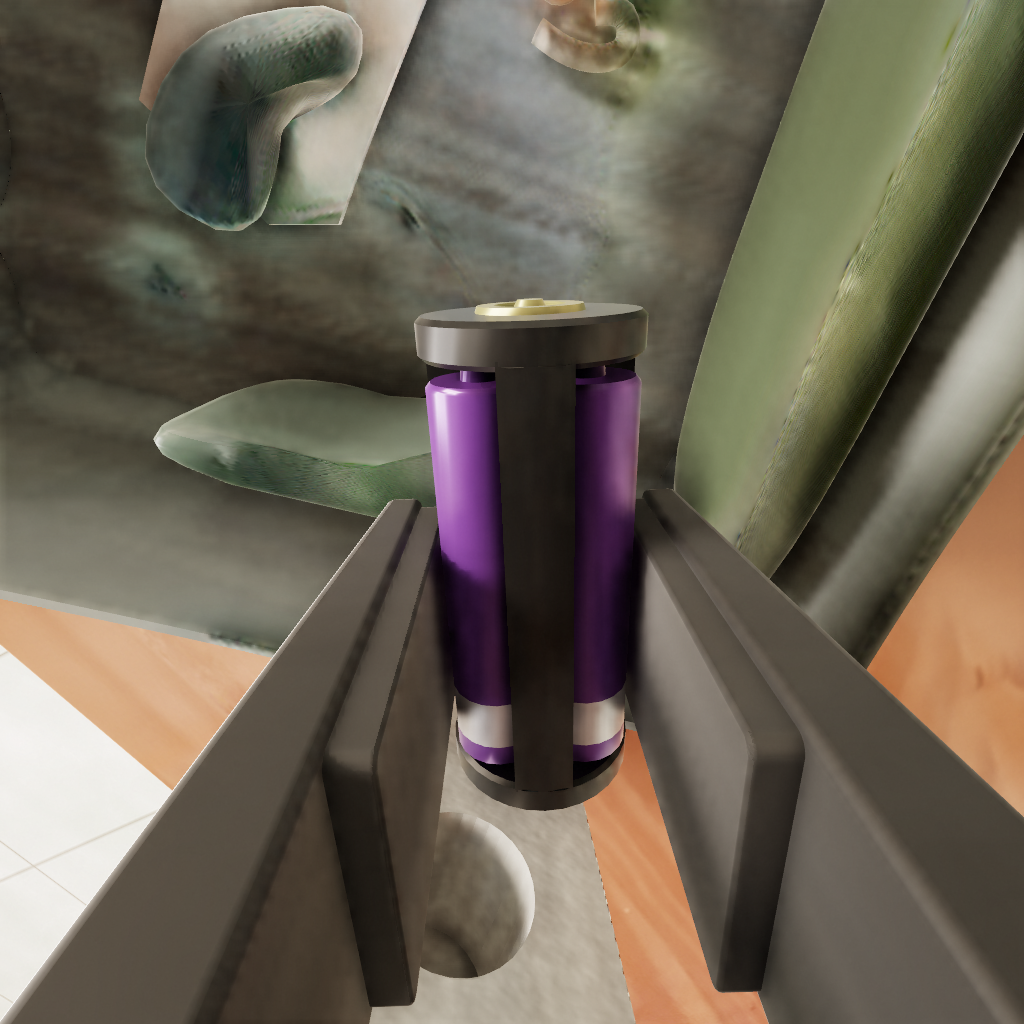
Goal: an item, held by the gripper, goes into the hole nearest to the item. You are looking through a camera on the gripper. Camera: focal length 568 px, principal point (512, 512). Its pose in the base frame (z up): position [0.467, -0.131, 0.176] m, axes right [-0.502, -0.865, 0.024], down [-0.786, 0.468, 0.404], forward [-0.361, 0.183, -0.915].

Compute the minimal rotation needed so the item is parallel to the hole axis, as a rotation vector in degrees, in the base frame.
[0, 0, -18]
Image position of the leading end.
(540, 740)
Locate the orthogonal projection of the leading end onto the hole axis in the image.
(513, 731)
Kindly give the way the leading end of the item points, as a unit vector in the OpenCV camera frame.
[0.04, 0.92, 0.40]
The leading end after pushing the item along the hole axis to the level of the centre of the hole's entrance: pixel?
(480, 892)
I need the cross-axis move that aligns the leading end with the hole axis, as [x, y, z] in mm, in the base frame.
[2.6, 2.5, -0.6]
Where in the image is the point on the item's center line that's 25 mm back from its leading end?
(536, 573)
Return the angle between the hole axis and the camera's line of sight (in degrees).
35
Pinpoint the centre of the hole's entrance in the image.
(457, 884)
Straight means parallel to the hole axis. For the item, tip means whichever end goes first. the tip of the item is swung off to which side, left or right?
right
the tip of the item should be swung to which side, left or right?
left
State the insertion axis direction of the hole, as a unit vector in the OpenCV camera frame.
[-0.27, 0.88, 0.38]
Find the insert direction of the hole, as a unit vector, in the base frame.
[-0.70, 0.71, 0.00]
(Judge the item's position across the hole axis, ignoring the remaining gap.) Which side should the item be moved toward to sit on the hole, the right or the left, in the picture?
left
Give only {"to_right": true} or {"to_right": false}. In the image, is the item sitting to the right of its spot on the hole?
{"to_right": true}
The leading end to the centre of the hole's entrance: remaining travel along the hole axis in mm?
31.5 mm
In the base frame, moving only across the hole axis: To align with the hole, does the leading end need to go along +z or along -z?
-z
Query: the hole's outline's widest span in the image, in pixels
170
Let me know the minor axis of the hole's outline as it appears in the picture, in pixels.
154
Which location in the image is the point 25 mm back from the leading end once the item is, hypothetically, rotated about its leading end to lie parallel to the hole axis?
(603, 579)
